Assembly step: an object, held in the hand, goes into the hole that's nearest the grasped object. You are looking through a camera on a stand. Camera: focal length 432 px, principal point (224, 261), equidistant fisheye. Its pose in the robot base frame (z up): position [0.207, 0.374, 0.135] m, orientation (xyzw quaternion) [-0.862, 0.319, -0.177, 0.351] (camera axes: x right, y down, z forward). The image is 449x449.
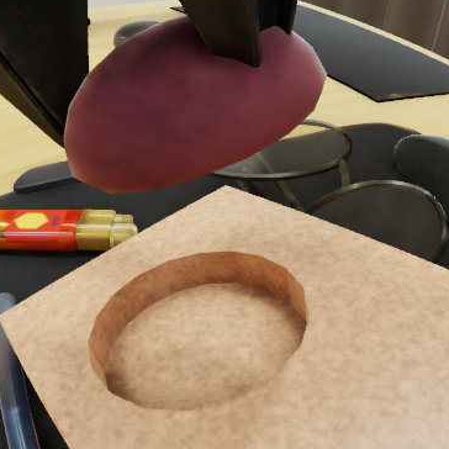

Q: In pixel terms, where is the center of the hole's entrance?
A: (194, 317)
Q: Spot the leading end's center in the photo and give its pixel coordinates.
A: (198, 122)
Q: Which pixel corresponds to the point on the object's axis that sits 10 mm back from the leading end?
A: (173, 61)
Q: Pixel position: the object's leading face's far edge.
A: (183, 93)
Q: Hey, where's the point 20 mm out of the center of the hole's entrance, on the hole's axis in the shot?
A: (168, 231)
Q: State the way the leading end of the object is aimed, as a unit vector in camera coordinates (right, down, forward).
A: [0.32, 0.73, 0.60]
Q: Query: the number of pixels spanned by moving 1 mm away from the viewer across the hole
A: 3.3
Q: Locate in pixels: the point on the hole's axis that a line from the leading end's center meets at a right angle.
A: (140, 133)
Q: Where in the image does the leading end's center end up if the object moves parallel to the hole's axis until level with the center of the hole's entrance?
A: (239, 310)
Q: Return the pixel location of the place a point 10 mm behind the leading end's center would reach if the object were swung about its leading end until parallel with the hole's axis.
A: (184, 57)
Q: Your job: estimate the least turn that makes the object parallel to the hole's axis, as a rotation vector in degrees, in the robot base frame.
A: [3, 9, -2]
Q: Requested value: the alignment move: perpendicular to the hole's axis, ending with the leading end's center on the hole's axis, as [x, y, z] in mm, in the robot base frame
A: [-6.6, 5.6, -2.3]
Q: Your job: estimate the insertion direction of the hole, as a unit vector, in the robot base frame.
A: [0.09, -0.28, -0.95]
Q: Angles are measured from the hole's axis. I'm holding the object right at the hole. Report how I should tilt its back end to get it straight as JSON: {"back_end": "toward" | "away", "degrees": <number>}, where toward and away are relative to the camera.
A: {"back_end": "away", "degrees": 2}
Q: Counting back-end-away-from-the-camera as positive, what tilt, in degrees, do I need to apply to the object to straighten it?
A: 2 degrees
